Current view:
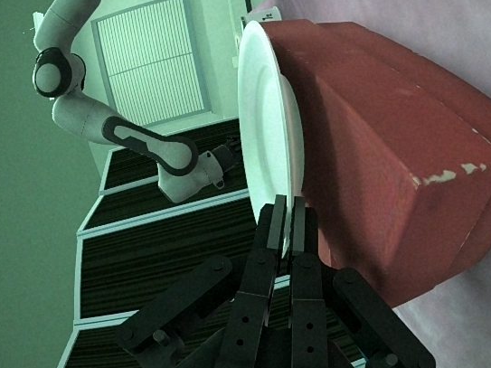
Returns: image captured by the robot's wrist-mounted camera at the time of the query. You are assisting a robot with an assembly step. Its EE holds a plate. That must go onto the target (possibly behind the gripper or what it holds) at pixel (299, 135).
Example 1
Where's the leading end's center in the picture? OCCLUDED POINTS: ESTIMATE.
(282, 138)
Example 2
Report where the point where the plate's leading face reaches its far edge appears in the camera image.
(269, 141)
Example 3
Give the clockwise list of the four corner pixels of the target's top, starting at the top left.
(255, 22), (422, 178), (363, 321), (266, 125)
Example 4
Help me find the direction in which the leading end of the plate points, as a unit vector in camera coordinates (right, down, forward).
[0.96, -0.14, 0.23]
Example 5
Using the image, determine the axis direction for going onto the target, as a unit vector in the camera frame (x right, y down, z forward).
[0.95, -0.25, 0.17]
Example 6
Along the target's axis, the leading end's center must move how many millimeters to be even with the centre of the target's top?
9 mm
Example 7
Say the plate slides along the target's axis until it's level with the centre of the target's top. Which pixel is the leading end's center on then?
(294, 136)
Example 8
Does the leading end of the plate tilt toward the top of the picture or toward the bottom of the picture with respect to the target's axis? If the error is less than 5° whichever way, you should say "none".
Down
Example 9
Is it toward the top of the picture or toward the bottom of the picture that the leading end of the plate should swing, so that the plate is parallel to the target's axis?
Up
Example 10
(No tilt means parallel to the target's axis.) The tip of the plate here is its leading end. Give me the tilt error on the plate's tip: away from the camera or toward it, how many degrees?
Away from the camera, 3°
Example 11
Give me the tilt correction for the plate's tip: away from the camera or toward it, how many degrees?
Toward the camera, 3°
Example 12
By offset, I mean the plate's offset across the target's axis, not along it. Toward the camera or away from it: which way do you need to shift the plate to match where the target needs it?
Toward
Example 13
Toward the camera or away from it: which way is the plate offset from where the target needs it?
Away
